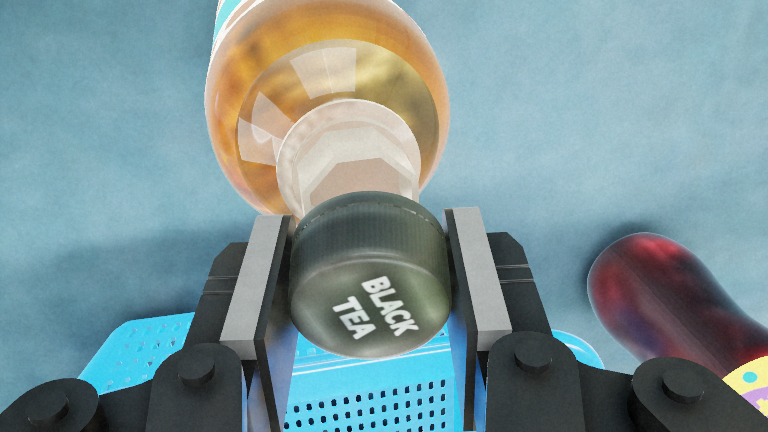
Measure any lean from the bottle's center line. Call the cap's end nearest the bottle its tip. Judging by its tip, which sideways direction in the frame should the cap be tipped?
Left
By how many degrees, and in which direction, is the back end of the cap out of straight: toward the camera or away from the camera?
11°, away from the camera
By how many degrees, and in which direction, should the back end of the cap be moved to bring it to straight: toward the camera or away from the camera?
11°, toward the camera
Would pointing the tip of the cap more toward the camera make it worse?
Yes
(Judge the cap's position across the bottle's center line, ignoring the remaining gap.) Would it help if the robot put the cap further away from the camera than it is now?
No
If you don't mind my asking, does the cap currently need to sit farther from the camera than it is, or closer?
closer
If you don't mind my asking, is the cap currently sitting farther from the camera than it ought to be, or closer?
farther
